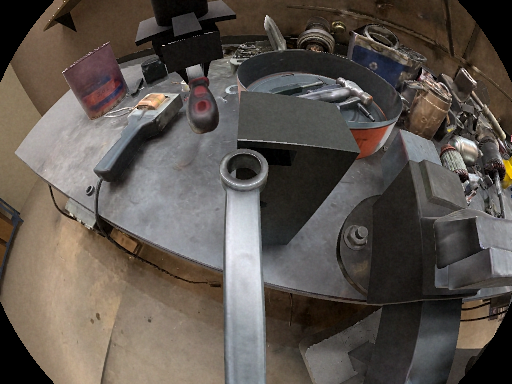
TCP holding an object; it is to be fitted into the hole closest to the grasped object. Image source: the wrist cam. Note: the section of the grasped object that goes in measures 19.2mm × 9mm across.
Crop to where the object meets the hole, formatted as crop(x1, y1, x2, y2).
crop(150, 110, 360, 320)
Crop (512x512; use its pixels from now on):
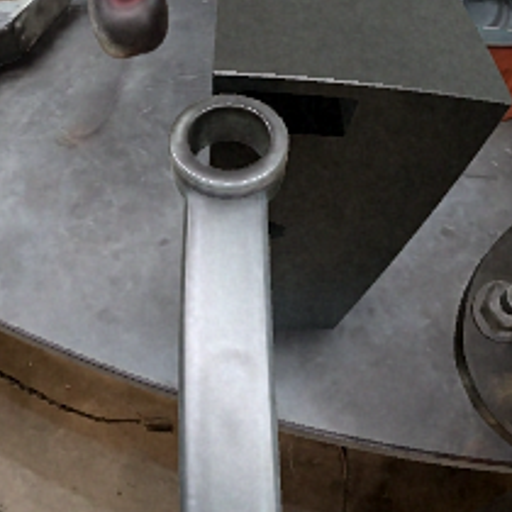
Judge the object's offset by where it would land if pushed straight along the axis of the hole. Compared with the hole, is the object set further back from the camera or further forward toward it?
Further forward
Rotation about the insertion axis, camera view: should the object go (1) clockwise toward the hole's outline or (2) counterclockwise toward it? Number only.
1
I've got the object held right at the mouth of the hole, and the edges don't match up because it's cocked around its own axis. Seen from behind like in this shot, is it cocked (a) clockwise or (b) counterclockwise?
b
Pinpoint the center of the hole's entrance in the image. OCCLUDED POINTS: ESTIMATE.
(297, 115)
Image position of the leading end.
(229, 110)
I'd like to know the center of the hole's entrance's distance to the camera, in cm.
8.7 cm
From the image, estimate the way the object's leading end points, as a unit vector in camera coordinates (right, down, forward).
[-0.02, -0.84, 0.54]
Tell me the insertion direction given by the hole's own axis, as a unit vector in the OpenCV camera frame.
[-0.02, -0.85, 0.53]
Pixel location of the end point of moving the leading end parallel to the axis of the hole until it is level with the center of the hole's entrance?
(229, 106)
